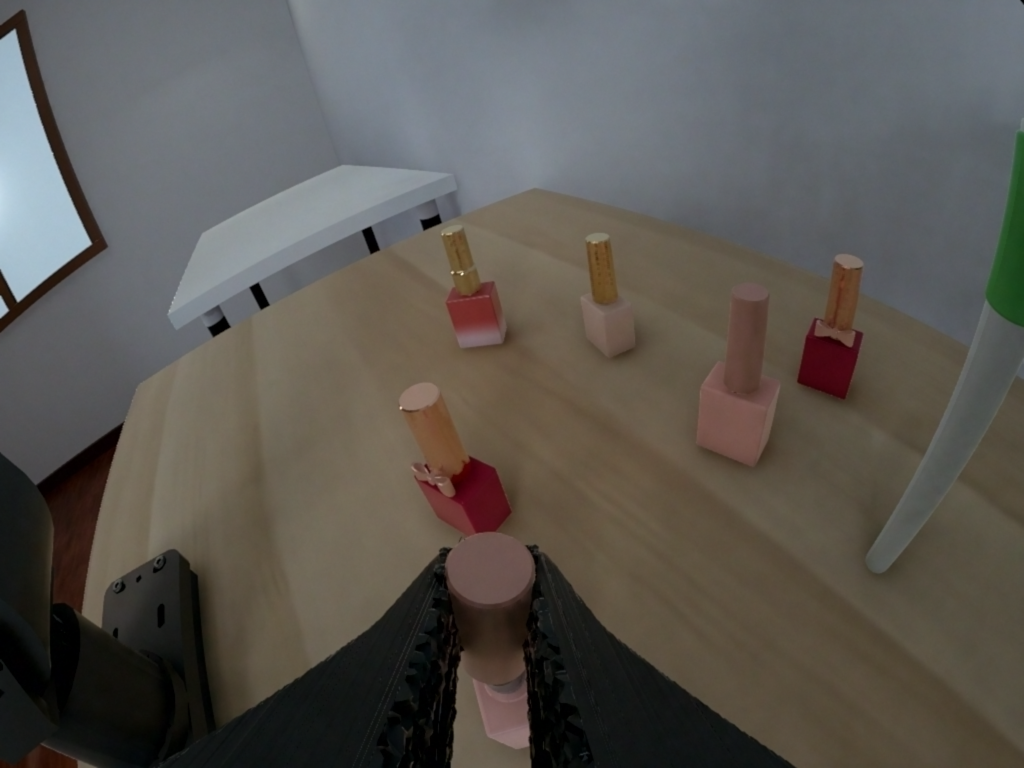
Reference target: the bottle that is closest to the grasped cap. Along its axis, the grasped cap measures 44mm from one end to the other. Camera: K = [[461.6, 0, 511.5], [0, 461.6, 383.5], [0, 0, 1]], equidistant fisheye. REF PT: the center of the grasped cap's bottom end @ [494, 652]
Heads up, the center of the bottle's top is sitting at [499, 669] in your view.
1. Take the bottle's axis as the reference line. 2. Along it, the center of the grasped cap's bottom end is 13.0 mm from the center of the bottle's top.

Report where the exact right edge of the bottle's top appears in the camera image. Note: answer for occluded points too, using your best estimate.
[518, 668]

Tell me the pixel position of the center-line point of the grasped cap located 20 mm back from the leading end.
[492, 622]

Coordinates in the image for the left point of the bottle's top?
[481, 670]

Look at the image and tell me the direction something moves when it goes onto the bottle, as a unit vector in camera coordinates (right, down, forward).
[0.21, 0.76, 0.61]

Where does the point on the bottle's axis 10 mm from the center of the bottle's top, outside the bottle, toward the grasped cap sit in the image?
[490, 659]

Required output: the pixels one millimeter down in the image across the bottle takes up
3.4

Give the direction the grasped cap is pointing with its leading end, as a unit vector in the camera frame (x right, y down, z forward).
[-0.01, 0.80, 0.61]

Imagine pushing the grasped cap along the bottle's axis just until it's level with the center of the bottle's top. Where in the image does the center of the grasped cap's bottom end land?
[506, 666]

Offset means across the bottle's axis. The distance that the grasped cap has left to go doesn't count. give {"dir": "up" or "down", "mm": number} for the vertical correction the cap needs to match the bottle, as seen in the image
{"dir": "down", "mm": 1}

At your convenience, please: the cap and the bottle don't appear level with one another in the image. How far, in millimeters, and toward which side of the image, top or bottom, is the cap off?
Toward the top, 1 mm

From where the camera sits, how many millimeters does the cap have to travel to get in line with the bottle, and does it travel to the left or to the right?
2 mm, to the left

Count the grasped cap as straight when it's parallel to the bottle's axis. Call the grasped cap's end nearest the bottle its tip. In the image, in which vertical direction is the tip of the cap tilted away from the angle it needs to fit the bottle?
Down

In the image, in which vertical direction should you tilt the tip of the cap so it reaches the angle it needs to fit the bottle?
Up

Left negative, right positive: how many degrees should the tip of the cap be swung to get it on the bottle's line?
13°

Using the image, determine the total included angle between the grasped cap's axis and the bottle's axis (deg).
13
